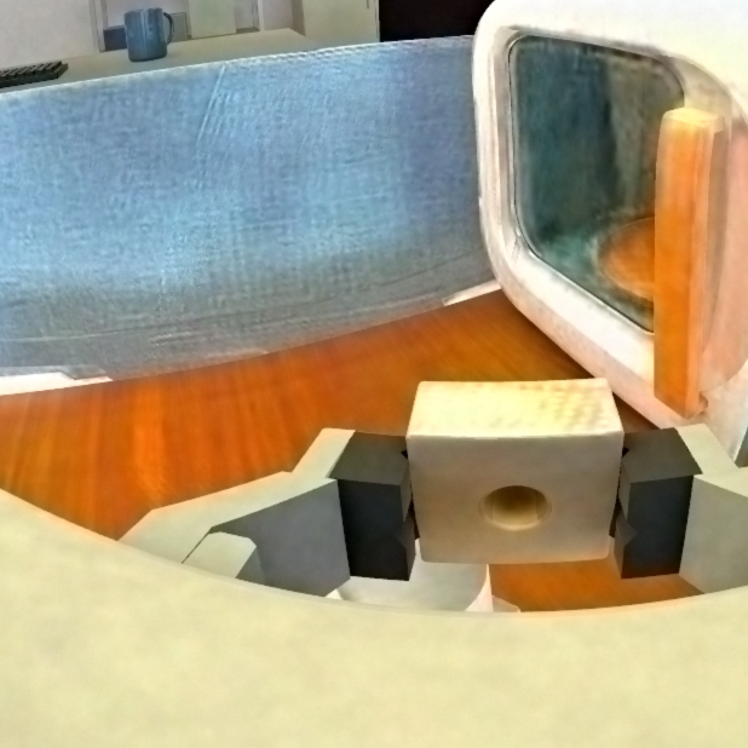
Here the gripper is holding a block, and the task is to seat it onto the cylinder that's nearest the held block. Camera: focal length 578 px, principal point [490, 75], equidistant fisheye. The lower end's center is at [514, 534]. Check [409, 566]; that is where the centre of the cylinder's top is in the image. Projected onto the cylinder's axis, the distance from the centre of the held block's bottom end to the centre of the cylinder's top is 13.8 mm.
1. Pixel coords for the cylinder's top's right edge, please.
[488, 557]
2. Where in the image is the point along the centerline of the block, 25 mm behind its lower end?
[514, 427]
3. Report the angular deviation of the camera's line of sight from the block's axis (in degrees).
41.3°
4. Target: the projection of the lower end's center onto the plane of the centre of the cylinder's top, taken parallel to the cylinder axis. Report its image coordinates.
[515, 571]
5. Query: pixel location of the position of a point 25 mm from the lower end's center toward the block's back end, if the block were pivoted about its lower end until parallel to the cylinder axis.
[510, 443]
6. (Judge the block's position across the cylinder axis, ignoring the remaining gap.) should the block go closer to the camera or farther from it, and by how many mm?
farther from the camera, 4.2 mm
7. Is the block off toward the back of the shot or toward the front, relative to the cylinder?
Toward the front
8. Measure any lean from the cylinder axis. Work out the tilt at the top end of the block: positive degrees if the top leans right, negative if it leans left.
+2.9°
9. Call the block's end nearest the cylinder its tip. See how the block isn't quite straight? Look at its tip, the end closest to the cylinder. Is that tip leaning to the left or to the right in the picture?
Left
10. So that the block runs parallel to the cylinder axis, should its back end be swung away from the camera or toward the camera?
Toward
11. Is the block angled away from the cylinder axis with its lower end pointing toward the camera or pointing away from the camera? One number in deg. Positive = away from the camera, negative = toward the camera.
-7.9
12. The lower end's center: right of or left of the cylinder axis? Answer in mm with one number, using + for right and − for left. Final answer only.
19.0
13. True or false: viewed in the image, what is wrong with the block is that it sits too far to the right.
True
